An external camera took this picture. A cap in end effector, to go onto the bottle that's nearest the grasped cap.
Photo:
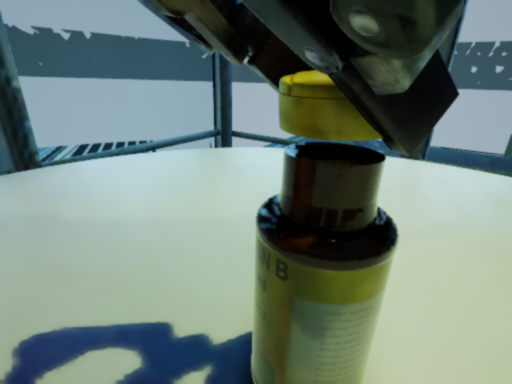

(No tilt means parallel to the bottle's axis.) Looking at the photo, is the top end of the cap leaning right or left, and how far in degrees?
Left, 2°
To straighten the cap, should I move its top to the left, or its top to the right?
Top to the right
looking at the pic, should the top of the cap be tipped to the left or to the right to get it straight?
right
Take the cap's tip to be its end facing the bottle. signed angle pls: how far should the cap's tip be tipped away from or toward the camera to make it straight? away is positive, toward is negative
-5°
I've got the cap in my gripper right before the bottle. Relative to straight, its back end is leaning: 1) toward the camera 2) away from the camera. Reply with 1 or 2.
1
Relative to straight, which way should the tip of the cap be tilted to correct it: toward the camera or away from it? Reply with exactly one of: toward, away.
toward
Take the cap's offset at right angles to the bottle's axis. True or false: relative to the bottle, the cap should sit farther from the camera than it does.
False
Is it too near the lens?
No
